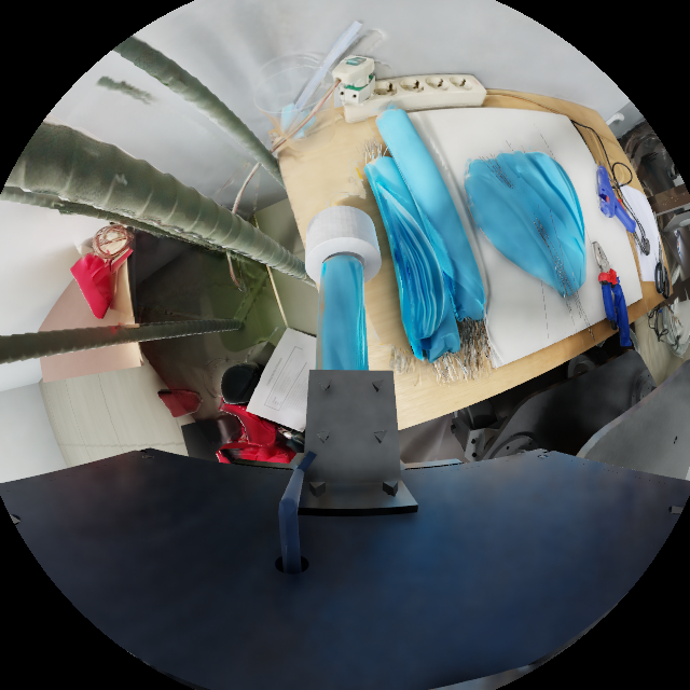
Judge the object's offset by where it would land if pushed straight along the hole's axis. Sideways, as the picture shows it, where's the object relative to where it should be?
Too far left

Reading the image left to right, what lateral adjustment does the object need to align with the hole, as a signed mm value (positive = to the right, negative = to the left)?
+1.6 mm

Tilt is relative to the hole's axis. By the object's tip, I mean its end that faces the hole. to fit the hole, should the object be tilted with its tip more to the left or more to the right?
left
